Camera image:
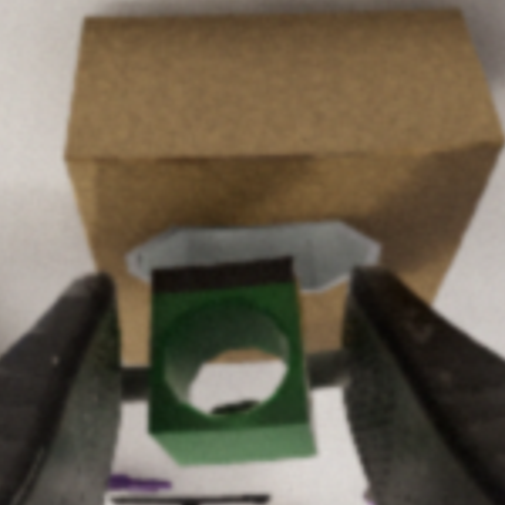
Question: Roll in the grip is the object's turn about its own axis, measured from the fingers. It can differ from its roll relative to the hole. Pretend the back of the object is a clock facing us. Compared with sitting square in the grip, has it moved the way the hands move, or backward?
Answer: It has moved backward, 9.0°.
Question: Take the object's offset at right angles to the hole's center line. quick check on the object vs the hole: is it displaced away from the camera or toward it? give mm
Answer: away from the camera, 2.3 mm
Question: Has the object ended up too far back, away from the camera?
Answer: Yes
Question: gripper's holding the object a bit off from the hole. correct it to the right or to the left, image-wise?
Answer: to the right
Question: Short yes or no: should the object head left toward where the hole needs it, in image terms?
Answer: No
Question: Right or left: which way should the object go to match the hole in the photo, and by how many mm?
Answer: Right, 4.0 mm
